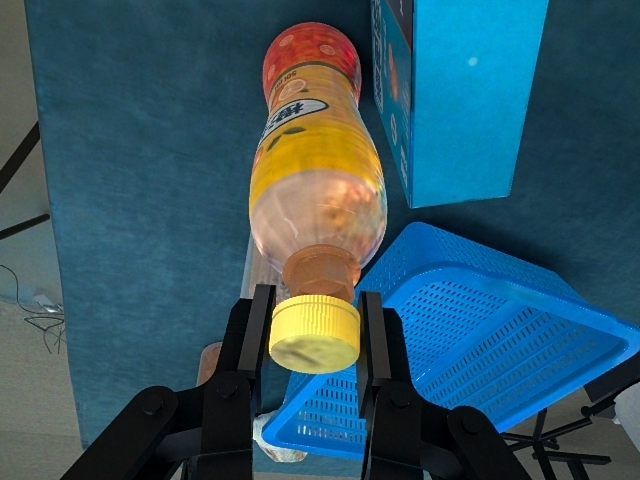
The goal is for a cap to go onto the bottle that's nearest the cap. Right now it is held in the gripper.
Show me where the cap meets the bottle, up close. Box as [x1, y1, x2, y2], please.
[240, 180, 440, 380]
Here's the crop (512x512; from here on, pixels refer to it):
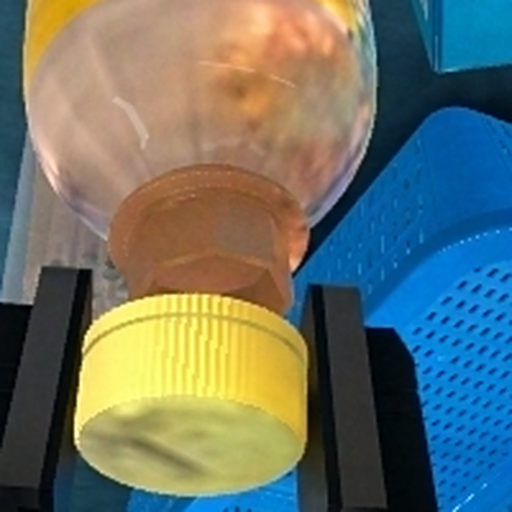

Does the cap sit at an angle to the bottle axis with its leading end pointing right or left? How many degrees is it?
5° right

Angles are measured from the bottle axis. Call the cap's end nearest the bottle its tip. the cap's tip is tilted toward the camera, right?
yes

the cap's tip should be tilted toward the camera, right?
no

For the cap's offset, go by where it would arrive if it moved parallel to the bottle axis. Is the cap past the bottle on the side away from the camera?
No

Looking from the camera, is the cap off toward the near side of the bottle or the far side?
Near side

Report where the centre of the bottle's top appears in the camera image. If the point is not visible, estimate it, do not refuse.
[212, 303]

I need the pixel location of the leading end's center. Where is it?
[194, 354]

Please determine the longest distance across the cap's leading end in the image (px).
226

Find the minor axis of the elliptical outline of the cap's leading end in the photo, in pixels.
115

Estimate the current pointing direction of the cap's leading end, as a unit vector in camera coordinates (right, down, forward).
[0.03, -0.76, 0.64]

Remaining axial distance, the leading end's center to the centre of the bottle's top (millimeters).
16 mm

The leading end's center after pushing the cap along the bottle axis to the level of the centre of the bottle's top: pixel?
[189, 264]

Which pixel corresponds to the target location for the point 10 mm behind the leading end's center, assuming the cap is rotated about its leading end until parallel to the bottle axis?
[198, 418]

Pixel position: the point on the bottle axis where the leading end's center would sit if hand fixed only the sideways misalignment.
[218, 392]

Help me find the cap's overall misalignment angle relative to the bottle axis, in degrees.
8
